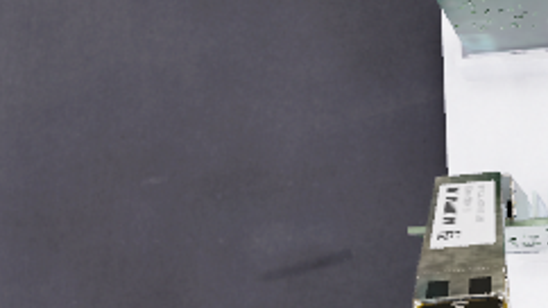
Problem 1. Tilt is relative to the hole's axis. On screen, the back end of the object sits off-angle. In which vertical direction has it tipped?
Down
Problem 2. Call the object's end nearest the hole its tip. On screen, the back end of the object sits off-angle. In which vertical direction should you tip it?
Up
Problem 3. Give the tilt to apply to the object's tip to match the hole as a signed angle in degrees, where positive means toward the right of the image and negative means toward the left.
+6°
